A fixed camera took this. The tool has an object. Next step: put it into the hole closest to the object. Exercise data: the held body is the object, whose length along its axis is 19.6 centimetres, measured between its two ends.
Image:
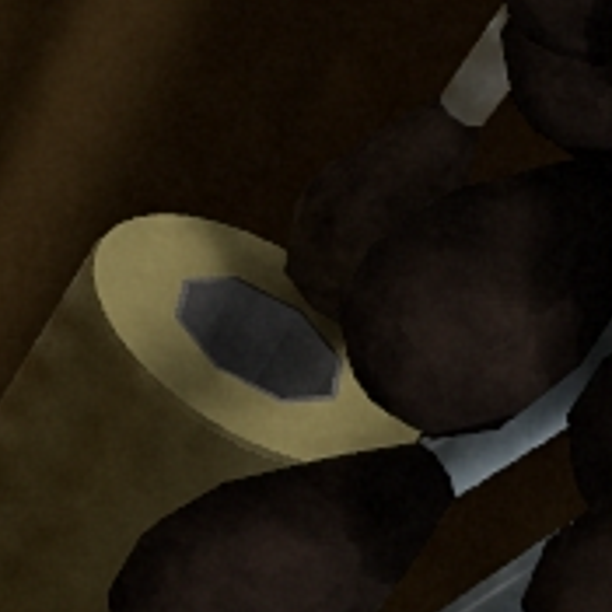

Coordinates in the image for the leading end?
[322, 302]
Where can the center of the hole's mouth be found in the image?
[259, 339]
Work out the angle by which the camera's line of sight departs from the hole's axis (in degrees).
60
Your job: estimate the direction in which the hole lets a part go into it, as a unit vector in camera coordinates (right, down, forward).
[-0.47, 0.72, 0.51]
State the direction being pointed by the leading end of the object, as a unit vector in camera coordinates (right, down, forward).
[-0.53, 0.71, 0.46]
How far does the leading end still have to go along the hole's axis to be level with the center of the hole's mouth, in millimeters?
2.1 mm
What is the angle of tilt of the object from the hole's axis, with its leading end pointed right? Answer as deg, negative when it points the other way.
-3
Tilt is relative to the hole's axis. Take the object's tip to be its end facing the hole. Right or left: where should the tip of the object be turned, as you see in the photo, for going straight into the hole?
right
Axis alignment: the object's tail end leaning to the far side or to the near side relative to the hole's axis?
Far side
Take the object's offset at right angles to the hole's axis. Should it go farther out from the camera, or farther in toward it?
Farther in toward the camera, 6.3 mm.
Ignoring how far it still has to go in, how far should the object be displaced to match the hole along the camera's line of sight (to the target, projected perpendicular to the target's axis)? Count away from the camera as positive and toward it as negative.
-6.3 mm
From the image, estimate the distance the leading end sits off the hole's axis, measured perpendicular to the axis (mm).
6.8
